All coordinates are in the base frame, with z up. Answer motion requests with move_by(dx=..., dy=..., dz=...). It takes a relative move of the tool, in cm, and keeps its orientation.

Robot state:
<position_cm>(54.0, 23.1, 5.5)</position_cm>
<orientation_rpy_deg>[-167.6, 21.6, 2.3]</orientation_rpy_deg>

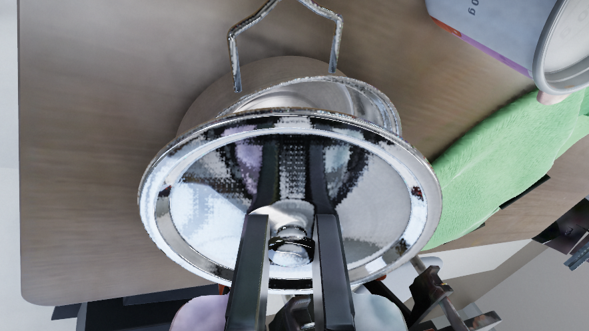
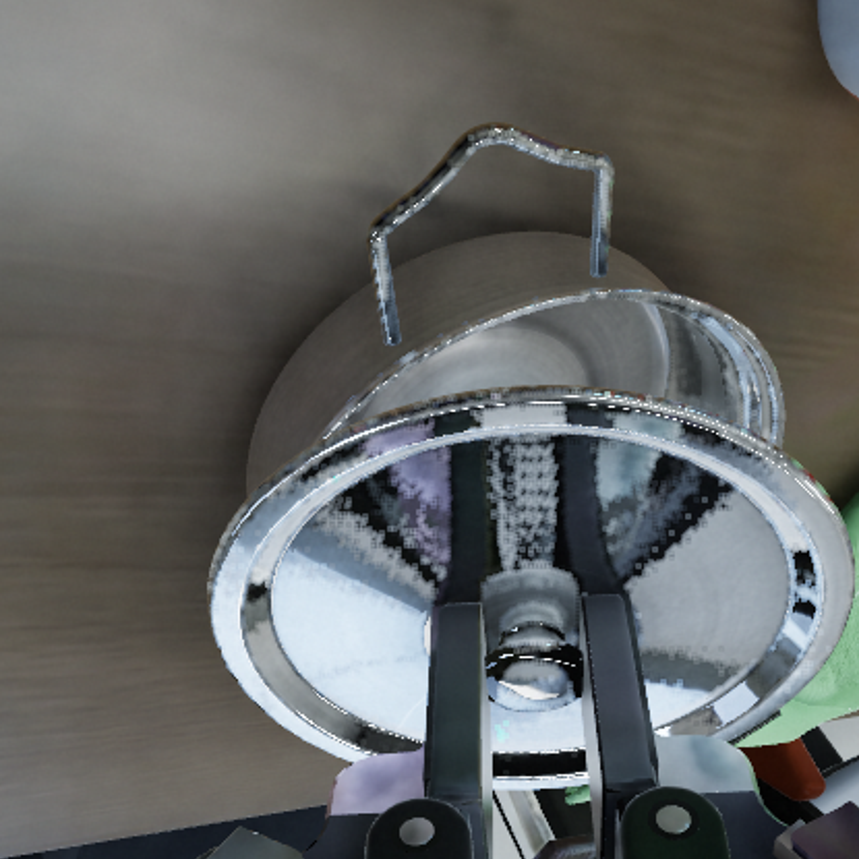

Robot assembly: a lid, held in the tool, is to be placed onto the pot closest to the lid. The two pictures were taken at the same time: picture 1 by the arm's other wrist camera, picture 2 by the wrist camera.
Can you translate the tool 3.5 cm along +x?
move_by(dx=3.5, dy=0.0, dz=0.0)
